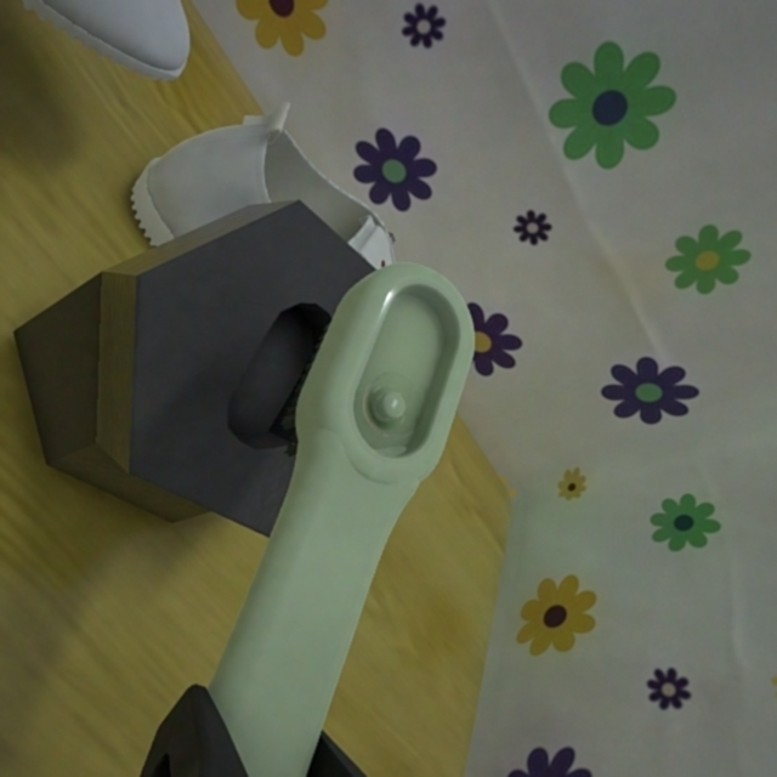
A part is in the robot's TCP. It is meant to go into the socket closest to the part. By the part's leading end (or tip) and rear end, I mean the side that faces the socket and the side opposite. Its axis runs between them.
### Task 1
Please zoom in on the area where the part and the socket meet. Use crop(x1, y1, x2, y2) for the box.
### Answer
crop(130, 160, 500, 530)
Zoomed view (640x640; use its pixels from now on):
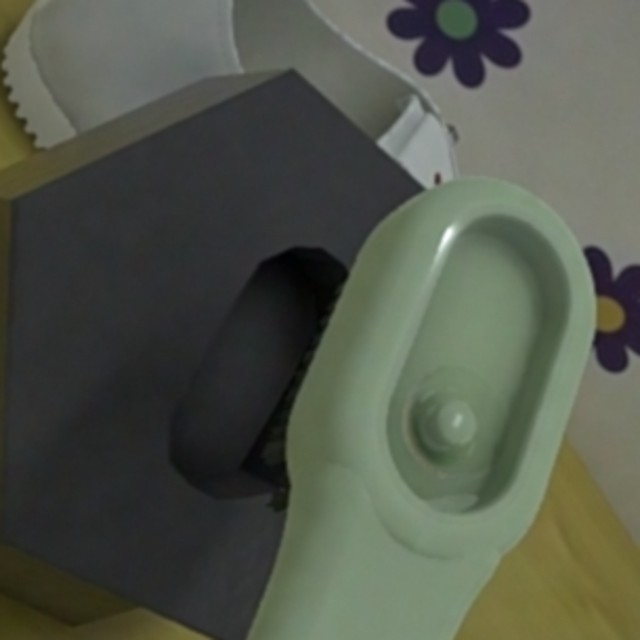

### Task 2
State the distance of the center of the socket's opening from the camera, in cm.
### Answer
24.4 cm

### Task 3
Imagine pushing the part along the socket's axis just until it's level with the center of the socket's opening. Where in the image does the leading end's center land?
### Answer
(259, 372)

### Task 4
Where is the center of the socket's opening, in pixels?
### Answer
(272, 374)

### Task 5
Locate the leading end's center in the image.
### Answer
(361, 407)

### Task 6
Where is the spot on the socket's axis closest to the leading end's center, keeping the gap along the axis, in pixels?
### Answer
(374, 408)

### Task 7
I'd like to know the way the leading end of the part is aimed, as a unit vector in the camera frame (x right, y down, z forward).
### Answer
[-0.53, 0.19, 0.83]

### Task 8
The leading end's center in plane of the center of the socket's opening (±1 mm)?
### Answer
no

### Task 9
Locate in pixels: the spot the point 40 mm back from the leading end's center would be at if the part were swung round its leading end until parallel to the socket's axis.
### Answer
(499, 453)

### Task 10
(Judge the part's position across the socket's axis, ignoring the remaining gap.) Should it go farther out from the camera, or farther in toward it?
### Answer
Farther out from the camera, 3 mm.

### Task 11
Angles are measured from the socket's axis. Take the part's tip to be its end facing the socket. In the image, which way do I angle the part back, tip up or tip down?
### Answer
Tip up

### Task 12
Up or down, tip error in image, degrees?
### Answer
Down 19°

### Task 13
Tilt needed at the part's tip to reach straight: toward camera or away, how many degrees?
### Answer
Toward, 11°

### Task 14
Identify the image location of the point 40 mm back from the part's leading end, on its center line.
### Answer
(481, 359)
